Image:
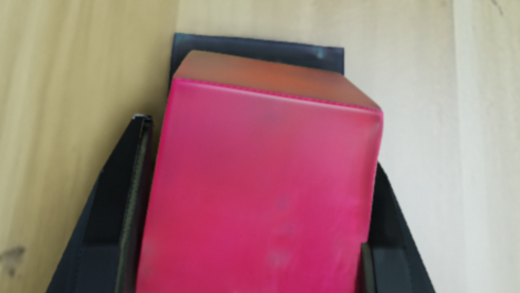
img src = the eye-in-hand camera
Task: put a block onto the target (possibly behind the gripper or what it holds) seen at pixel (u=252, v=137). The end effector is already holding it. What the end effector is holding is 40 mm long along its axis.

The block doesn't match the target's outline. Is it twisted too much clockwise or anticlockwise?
clockwise
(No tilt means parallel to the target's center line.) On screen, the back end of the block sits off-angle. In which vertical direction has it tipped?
Down
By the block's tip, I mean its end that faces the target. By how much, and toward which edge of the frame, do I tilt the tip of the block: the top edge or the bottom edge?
14° toward the bottom edge
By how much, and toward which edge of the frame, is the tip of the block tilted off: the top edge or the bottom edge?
14° toward the top edge
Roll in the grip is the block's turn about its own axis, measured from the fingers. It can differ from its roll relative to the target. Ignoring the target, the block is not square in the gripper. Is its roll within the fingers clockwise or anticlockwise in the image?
Clockwise
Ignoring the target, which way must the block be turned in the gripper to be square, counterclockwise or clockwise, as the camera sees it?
It must be turned counterclockwise in the gripper.
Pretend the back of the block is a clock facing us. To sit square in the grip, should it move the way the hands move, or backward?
It should move backward, 6°.
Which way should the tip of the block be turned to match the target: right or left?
Right
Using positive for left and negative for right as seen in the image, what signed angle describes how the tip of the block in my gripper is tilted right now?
2°
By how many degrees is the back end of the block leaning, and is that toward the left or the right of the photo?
2°, toward the right.
